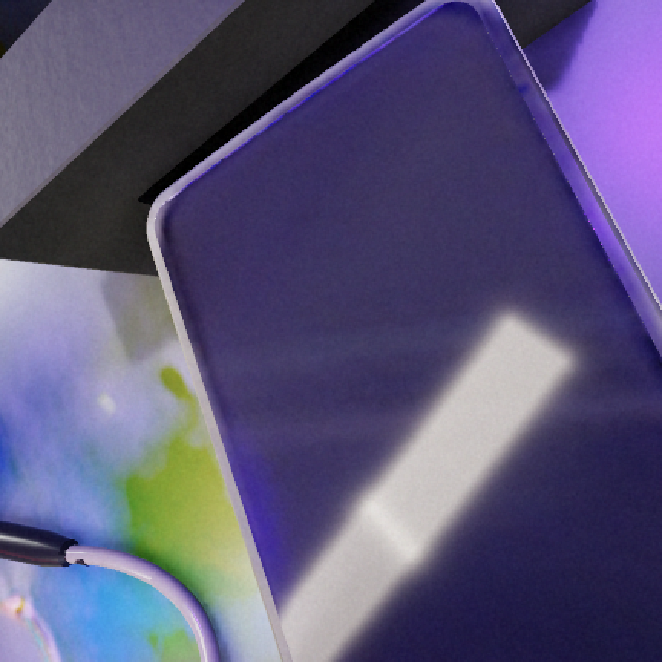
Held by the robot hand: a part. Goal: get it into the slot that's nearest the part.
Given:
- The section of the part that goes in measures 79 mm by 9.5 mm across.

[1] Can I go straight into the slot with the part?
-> Not yet. Tilt the part's rear end 3.9° to the right and 2.4° further from the camera, pivoting on its leading end. Shift the part 1 mm to the right and 2 mm further from the camera. Then guide it straight in.
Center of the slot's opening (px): [288, 93]
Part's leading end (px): [292, 109]
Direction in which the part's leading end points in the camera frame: [-0.34, -0.91, 0.24]
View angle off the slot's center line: 57.3°
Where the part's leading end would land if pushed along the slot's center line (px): [283, 91]
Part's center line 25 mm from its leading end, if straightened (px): [347, 219]
